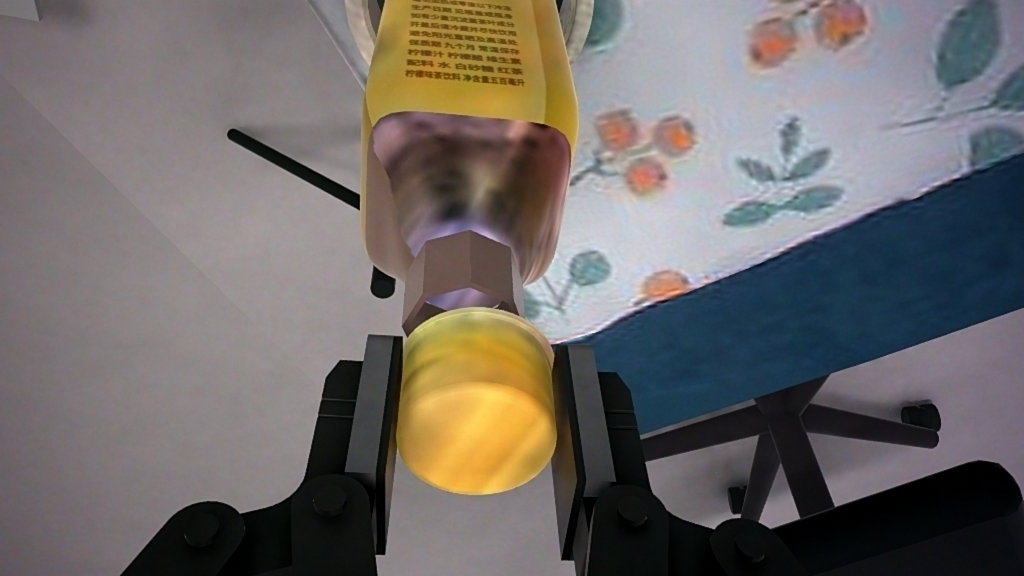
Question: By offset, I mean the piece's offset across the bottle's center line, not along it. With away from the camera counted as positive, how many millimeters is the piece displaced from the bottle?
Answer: 2 mm

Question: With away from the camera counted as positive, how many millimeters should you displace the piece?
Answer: -2 mm

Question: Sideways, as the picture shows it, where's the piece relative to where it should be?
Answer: Too far right

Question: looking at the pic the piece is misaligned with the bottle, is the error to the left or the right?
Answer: to the right

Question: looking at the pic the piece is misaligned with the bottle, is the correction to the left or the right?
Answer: to the left
